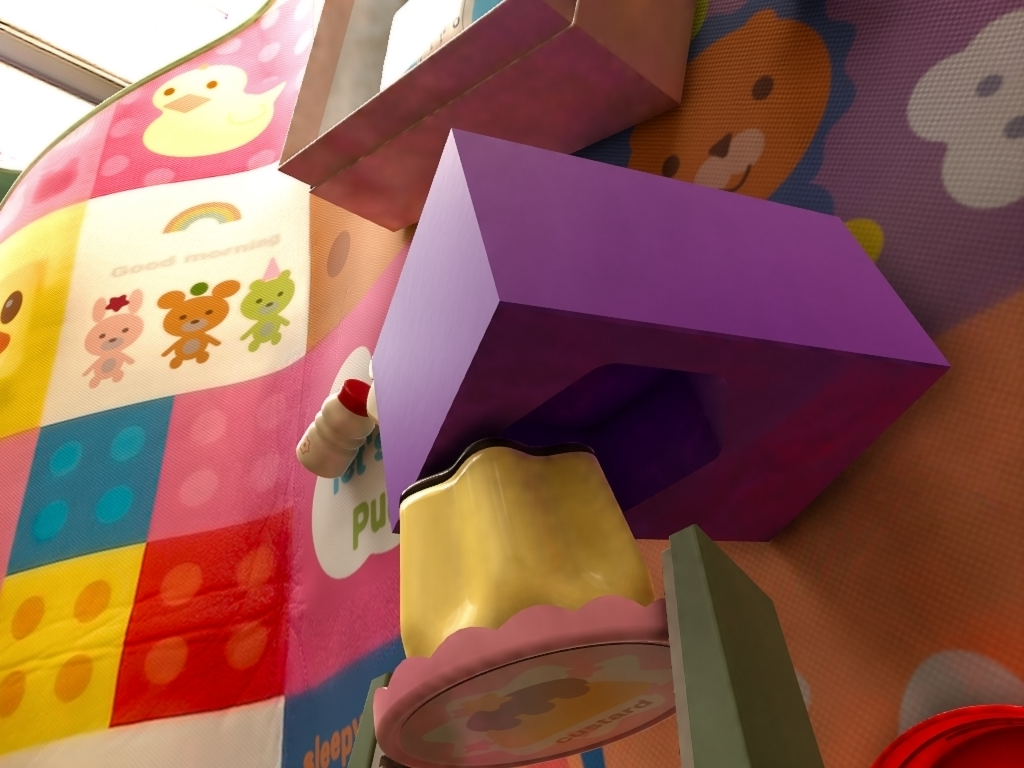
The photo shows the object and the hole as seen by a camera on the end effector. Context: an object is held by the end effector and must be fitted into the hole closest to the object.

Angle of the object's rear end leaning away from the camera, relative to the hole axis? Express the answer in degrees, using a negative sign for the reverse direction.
1
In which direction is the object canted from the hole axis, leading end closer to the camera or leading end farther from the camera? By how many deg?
Closer, 1 degree
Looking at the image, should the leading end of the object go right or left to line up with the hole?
Right
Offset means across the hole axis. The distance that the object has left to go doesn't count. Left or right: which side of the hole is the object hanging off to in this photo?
left
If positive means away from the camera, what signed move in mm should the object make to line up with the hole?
-1 mm
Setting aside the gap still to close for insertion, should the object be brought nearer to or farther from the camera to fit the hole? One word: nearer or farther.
nearer
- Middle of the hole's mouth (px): (613, 447)
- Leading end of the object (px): (502, 493)
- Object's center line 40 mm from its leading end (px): (549, 696)
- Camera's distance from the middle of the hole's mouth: 16.1 cm
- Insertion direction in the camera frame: [-0.20, -0.74, 0.64]
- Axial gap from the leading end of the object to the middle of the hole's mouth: 2 mm
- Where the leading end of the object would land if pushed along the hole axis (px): (500, 483)
